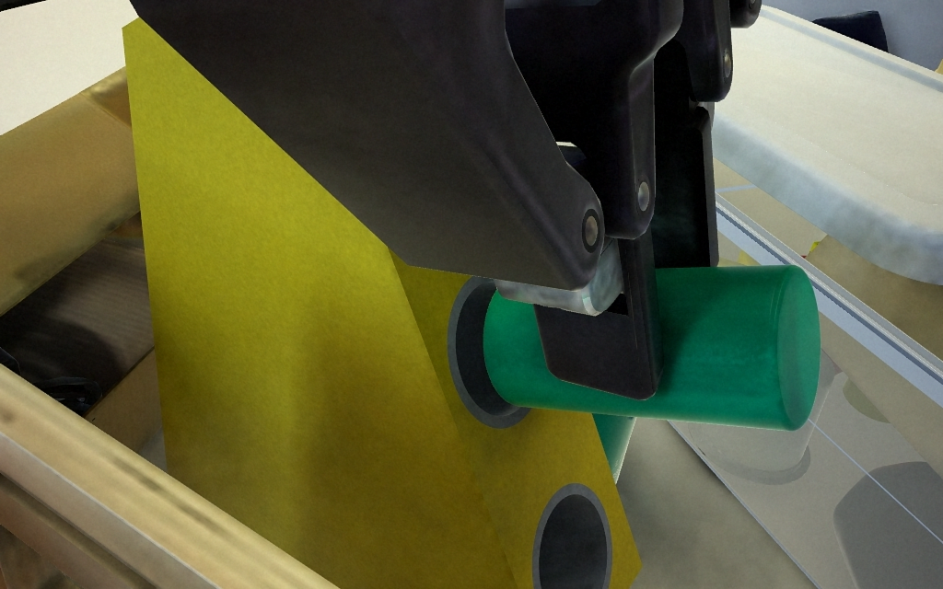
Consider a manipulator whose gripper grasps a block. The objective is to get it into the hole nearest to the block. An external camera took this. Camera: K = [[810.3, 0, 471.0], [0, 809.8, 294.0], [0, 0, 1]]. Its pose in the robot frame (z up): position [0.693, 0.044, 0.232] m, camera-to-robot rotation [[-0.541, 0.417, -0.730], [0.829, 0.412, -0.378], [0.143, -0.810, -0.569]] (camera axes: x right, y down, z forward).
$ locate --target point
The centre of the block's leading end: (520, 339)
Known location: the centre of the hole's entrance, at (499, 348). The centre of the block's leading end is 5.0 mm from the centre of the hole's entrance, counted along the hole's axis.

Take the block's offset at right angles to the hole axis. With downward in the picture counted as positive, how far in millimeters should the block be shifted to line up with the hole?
+1.6 mm
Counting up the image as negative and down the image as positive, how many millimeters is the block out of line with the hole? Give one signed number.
-1.6 mm
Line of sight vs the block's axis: 56°
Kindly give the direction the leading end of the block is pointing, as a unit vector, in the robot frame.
[-0.01, -0.88, -0.47]
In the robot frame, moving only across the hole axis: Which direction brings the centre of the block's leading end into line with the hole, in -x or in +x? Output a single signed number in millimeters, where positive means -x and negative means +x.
-1.7
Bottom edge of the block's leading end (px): (520, 405)
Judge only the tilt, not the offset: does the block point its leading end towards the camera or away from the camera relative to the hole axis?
Towards
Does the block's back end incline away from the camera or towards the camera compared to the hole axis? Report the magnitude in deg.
2° away
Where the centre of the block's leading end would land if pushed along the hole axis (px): (502, 340)
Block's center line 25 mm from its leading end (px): (622, 342)
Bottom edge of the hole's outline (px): (505, 415)
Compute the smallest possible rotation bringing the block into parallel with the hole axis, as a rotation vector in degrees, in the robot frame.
[6, 0, 0]
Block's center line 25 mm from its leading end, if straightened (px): (619, 330)
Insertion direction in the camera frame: [-0.77, 0.11, 0.63]
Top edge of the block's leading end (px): (519, 272)
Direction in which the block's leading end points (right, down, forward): [-0.80, 0.01, 0.61]
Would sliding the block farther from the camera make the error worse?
Yes
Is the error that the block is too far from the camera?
Yes
